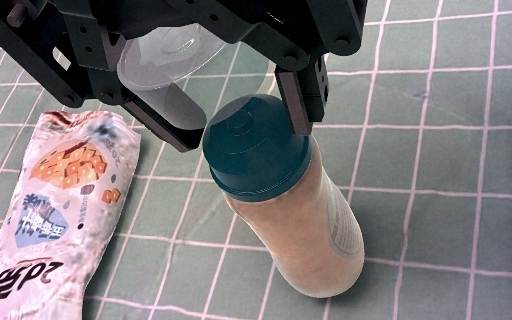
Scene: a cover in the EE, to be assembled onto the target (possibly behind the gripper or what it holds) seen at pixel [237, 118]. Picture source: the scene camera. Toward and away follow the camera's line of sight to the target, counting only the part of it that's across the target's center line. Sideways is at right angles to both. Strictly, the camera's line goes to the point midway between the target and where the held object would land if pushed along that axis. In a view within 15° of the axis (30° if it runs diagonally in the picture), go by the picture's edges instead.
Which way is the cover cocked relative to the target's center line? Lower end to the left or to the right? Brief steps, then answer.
Lower end at (214, 81)
20 mm back along its center line: (187, 45)
If it were straight, that would be at (192, 47)
The difference has a component of 3.6 px to the left
At about 2.72 px/mm, that's 3.6 / 2.72 = 1.3 mm
Its rear end leans asin(1.3 / 20) = 4° that way, so its lower end points to the right
Final answer: Right

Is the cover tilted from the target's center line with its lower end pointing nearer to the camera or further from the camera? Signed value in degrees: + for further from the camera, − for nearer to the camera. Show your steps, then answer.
If it were straight, the cover would be seen about 47° from end-on
It's seen about 56° from end-on
Its rear end leans 56 - 47 = 9° further from the camera, so its lower end points nearer to the camera
Final answer: -9

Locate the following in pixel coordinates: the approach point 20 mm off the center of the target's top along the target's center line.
(219, 89)

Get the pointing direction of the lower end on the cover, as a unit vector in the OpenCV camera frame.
[0.46, 0.58, 0.68]

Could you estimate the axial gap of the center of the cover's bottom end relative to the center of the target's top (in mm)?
24.8 mm

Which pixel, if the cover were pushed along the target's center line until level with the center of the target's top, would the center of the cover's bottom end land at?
(237, 118)
